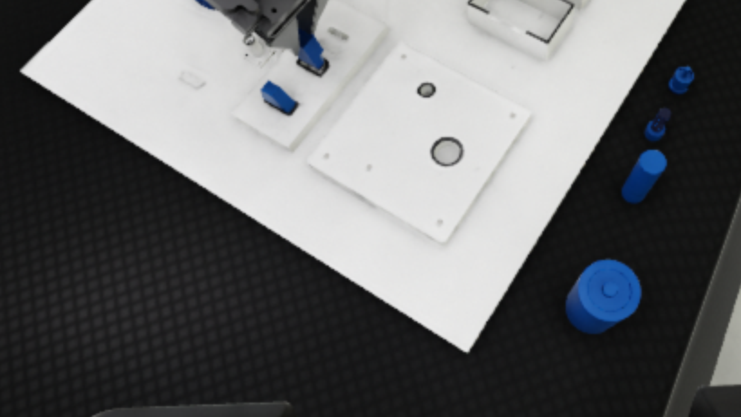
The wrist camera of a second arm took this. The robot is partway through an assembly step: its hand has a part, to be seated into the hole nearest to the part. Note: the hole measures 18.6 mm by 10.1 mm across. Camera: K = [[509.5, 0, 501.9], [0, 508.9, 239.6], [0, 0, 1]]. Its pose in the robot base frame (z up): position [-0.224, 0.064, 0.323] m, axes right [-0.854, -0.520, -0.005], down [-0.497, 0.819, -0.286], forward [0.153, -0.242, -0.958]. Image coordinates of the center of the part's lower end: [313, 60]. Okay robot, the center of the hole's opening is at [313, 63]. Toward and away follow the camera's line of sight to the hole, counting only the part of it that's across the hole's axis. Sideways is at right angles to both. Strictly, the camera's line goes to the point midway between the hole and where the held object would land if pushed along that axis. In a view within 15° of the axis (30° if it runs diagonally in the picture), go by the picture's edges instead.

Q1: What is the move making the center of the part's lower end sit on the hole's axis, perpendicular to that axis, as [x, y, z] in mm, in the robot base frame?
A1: [2.0, 0.0, 0.0]

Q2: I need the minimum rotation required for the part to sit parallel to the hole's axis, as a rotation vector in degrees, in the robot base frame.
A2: [1, -5, 0]
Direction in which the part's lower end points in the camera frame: [0.10, 0.32, 0.94]

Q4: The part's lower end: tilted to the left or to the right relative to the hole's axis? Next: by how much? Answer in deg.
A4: Right, 3 degrees

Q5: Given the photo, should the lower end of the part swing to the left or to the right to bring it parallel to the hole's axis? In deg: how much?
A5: Left, 3 degrees
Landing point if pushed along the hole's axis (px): [316, 64]

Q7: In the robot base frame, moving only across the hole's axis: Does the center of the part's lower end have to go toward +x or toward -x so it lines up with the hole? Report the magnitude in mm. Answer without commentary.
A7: +x, 2.0 mm
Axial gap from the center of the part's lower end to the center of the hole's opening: 4.2 mm
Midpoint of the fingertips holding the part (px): [295, 42]
